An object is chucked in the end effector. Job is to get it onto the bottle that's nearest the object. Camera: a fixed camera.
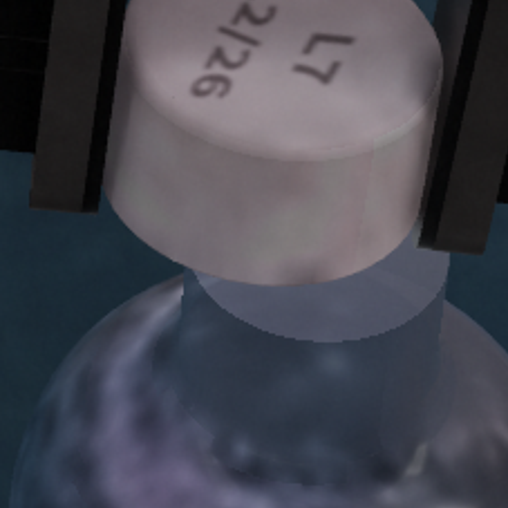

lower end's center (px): (260, 176)
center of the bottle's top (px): (318, 246)
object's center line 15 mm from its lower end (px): (279, 62)
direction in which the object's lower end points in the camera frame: [-0.17, 0.75, 0.64]
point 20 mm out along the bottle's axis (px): (332, 99)
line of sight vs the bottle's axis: 45.4°
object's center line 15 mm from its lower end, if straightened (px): (270, 65)
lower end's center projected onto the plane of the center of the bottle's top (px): (257, 212)
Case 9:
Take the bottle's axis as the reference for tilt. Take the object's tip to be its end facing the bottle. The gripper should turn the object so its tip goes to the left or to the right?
So the tip goes to the right.
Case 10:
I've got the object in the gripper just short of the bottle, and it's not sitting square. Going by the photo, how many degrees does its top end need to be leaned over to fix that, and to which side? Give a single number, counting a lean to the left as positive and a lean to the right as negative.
3.1°
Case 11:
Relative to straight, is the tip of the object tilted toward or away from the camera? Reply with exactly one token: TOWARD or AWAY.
TOWARD
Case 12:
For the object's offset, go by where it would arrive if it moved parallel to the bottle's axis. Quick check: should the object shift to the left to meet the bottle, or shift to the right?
It should shift to the right.
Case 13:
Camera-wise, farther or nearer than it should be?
Farther
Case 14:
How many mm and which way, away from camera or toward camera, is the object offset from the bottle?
4.1 mm away from the camera.
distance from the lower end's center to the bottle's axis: 7.5 mm
